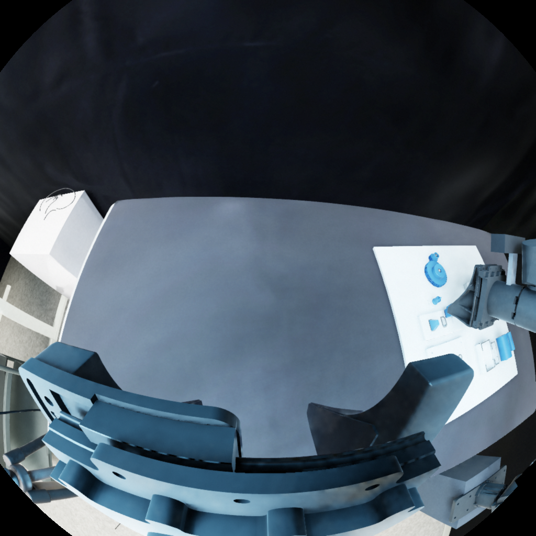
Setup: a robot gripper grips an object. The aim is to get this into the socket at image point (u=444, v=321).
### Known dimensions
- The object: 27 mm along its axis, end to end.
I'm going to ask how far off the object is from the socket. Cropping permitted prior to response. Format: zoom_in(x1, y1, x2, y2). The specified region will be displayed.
zoom_in(390, 270, 490, 370)
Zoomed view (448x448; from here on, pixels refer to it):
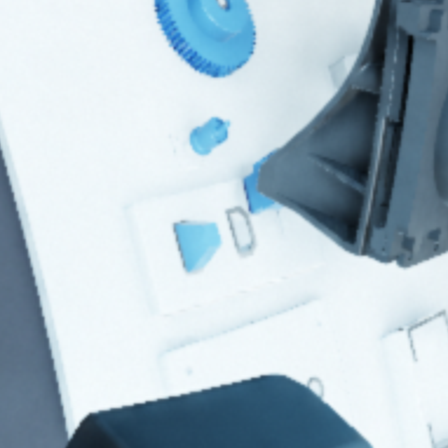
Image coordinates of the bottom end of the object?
(251,197)
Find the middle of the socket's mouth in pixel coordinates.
(242,231)
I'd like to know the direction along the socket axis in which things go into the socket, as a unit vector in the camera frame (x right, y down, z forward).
[-0.04, 0.49, 0.87]
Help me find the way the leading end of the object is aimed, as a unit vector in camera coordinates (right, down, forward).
[-0.06, 0.54, 0.84]
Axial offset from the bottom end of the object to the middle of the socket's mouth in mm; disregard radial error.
12 mm
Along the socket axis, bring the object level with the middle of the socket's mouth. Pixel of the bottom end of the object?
(234,206)
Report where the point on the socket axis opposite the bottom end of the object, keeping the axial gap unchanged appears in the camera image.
(260,222)
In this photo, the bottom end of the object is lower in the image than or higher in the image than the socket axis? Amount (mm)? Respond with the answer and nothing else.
12 mm higher
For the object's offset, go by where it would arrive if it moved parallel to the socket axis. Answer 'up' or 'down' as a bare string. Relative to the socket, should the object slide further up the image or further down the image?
down
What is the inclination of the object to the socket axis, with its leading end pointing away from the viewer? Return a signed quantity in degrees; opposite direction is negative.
-2
